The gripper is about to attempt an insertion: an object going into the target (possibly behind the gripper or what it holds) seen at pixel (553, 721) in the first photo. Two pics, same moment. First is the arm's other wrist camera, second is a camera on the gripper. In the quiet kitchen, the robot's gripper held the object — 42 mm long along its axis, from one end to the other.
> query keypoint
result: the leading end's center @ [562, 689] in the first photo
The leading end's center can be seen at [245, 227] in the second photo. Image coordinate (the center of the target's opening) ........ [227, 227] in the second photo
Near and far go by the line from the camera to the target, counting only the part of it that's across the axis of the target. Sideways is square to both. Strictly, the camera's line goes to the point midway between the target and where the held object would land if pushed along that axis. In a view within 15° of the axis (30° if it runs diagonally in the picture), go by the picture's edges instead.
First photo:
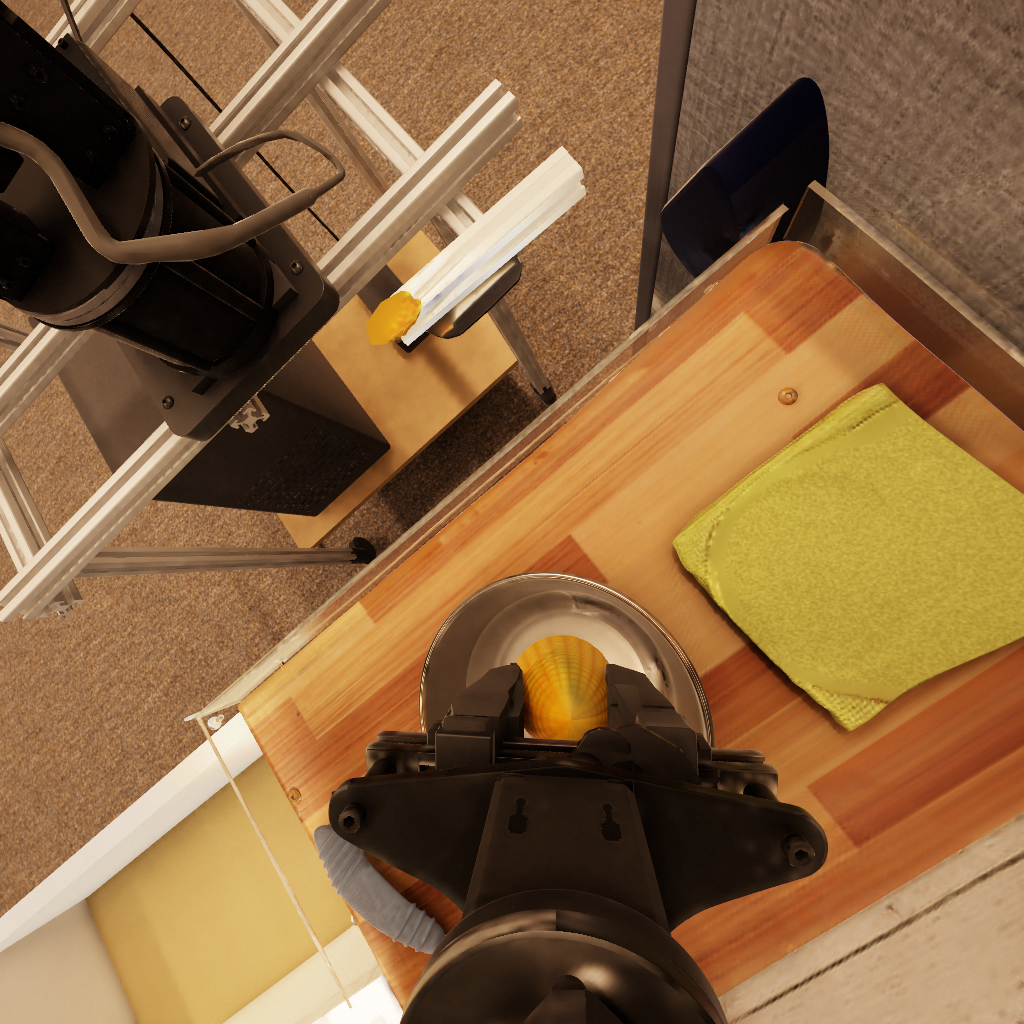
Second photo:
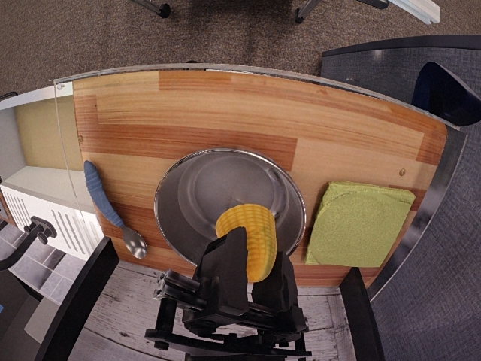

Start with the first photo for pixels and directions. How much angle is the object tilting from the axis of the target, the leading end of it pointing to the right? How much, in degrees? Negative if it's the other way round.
-8
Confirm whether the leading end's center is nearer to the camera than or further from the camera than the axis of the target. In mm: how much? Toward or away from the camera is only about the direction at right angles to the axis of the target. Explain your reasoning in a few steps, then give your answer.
The first photo: leading end at [562, 689], target at [553, 721]
The second photo: leading end at [245, 227], target at [227, 227]
Let g be the gap along the axis, d the offset away from the first photo's camera, and s the offset to the right in the first photo
s ≈ -2.4 mm
In the first photo it looks -11.5 mm out along the axis: 0.37 g + 0.93 d + 0.01 s = -11.5
In the second photo it looks -2.6 mm out along the axis: 0.66 g + 0.37 d + 0.66 s = -2.6
Solving: g = 6.9 mm, d = -15.1 mm
Answer: 15.1 mm nearer
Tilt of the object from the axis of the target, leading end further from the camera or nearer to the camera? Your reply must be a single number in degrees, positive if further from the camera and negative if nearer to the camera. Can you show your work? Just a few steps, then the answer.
Leading end at [562, 689]
30 mm back along its center line: [567, 709]
If it were straight, that would be at [548, 716]
The difference has a component of 15.0 px nearer to the camera
At about 3.09 px/mm, that's 15.0 / 3.09 = 4.9 mm
Its back end leans asin(4.9 / 30) = 9° that way, so its leading end points further from the camera
Answer: 9
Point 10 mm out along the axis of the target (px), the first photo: [549, 731]
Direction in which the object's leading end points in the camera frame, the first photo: [0.06, 0.16, 0.99]
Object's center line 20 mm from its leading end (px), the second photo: [250, 249]
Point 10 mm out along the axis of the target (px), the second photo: [225, 237]
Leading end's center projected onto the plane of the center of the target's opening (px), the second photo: [246, 220]
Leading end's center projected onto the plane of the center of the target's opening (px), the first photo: [565, 684]
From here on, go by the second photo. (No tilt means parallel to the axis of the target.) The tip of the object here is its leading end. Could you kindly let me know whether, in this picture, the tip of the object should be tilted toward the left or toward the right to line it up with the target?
The tip should be tilted toward the right.
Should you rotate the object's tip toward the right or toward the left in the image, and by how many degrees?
Toward the right, 12°
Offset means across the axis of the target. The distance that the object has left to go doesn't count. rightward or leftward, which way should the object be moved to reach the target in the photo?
leftward
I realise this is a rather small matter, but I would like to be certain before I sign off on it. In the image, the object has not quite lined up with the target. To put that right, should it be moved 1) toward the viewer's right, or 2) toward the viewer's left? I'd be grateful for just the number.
2
